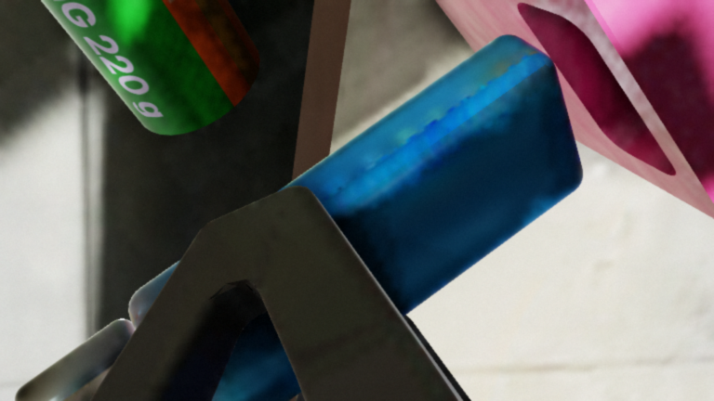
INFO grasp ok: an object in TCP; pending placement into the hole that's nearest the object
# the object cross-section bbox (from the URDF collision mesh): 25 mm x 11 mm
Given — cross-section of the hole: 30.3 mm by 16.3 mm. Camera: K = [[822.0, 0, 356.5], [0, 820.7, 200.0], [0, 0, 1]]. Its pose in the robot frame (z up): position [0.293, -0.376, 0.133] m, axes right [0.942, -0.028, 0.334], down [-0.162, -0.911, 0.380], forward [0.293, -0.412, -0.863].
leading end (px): [553, 106]
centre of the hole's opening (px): [597, 91]
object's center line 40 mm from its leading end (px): [309, 281]
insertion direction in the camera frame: [0.72, -0.70, -0.03]
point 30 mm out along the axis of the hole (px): [434, 247]
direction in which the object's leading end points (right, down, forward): [0.81, -0.58, 0.10]
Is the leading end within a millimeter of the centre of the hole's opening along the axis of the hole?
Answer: no
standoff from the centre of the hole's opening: 5 mm
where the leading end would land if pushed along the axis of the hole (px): [582, 77]
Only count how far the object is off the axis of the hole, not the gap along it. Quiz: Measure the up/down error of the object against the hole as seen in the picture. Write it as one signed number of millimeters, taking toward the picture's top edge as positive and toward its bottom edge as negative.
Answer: +3 mm
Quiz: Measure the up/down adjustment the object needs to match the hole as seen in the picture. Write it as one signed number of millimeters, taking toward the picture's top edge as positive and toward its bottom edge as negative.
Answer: -3 mm
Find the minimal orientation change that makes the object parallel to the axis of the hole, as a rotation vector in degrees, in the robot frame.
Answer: [1, -2, 11]
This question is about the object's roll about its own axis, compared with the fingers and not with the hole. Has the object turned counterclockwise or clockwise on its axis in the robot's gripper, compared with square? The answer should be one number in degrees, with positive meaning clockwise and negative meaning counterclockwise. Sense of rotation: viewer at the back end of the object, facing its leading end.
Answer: 4
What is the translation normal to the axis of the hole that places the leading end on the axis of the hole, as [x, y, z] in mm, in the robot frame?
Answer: [1.3, -1.6, 1.7]
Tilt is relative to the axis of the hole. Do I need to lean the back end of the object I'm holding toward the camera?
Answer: No.
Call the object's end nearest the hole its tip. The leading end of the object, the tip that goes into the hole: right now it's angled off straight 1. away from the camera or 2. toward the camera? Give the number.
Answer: 1
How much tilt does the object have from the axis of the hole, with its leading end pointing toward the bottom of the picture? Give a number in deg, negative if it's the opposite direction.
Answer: 8
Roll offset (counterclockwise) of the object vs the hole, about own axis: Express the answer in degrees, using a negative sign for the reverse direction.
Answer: -13
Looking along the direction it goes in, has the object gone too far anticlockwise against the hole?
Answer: No
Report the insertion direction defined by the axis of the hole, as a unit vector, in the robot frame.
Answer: [0.78, 0.62, 0.00]
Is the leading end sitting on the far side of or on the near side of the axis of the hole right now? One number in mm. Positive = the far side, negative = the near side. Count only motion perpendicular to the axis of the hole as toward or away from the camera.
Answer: 0
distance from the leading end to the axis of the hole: 3 mm
